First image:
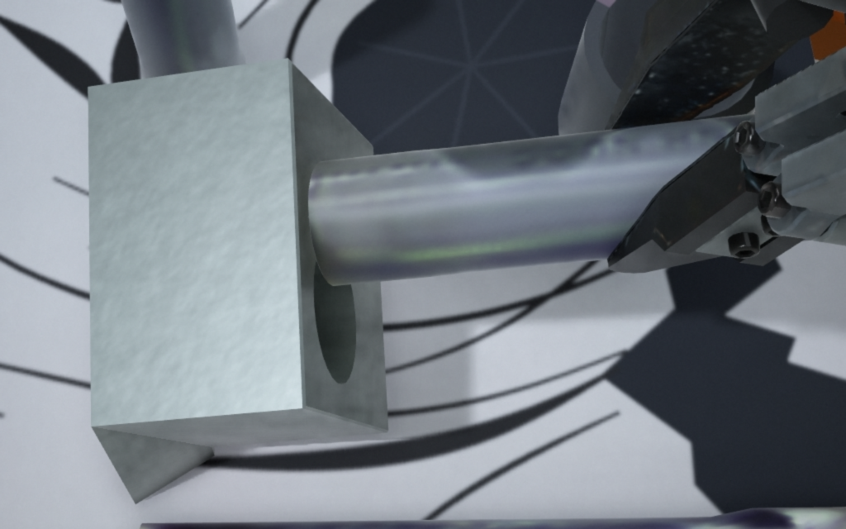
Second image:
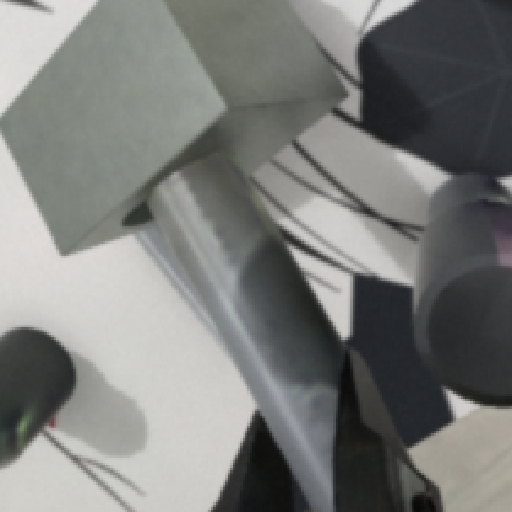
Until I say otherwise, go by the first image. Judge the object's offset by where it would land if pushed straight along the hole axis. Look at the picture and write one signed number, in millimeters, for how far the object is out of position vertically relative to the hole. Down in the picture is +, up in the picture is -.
-18.7 mm

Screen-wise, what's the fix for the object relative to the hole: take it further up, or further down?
Take it further down on the screen.

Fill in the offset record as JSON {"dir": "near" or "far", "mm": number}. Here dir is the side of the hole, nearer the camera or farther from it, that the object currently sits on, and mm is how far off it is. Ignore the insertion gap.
{"dir": "near", "mm": 4.3}

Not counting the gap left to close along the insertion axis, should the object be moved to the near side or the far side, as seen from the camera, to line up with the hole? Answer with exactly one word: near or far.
far
